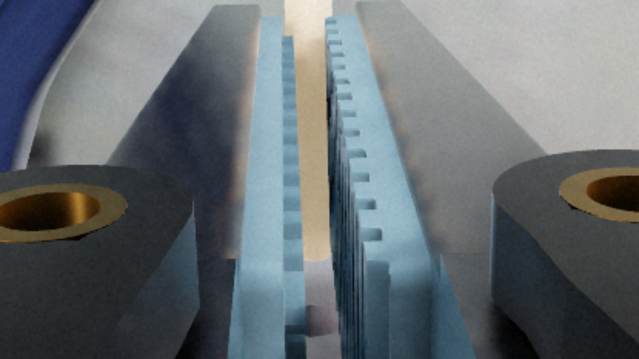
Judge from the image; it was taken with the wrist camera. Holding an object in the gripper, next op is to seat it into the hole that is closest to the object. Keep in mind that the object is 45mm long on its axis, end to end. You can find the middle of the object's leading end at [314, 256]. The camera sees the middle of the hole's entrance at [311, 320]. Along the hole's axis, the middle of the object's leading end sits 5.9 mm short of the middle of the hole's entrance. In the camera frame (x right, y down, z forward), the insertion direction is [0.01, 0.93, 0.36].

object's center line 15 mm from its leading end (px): [310, 113]
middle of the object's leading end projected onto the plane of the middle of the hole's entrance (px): [315, 308]
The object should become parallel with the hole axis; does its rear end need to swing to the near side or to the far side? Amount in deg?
4 deg to the near side
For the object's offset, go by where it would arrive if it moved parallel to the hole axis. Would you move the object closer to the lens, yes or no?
Yes
